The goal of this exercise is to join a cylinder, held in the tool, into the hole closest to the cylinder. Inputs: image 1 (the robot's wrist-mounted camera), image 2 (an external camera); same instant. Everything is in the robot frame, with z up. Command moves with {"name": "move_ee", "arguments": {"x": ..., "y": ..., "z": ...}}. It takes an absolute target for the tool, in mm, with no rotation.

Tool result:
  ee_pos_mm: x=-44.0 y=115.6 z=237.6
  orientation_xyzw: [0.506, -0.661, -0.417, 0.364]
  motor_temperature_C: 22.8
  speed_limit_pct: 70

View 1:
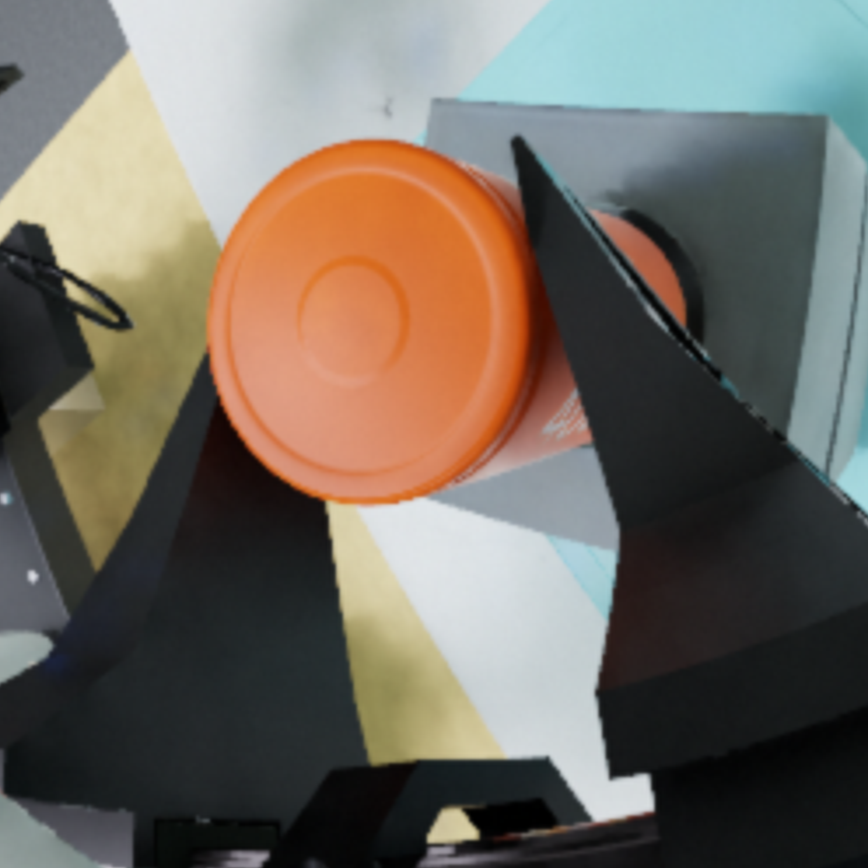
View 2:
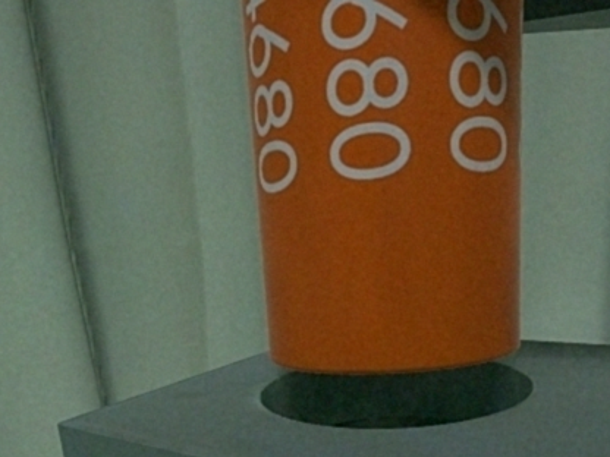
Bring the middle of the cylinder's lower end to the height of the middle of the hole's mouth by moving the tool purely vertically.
{"name": "move_ee", "arguments": {"x": -44.0, "y": 115.6, "z": 231.1}}
